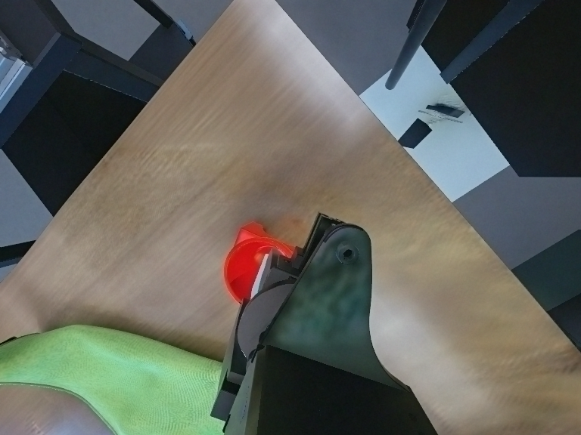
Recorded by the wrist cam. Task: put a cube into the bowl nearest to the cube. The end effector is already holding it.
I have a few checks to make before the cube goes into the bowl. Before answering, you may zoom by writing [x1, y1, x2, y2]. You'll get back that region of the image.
[200, 160, 420, 380]
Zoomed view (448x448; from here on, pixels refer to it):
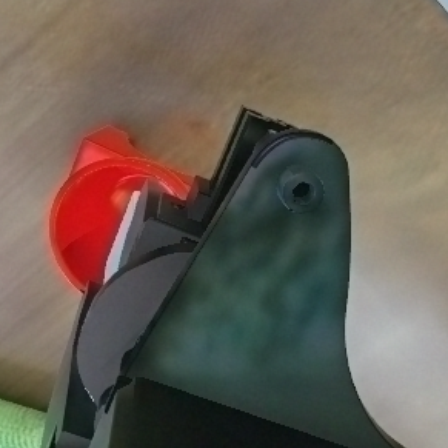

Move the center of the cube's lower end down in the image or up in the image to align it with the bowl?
Down

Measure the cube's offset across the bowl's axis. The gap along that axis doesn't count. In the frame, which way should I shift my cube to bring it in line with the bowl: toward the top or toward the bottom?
bottom

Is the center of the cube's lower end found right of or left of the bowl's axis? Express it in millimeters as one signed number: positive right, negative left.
13.3

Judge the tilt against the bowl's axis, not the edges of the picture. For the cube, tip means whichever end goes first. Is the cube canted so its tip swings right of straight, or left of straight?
Left

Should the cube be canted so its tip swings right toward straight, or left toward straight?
Right

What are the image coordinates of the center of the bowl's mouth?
[123, 236]

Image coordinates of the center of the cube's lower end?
[160, 240]

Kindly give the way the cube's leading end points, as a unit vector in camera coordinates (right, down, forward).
[-0.09, -0.19, 0.98]

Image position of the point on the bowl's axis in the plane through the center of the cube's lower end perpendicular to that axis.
[114, 247]

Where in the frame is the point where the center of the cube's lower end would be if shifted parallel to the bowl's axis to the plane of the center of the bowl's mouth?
[167, 229]

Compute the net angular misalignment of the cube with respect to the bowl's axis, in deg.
16°
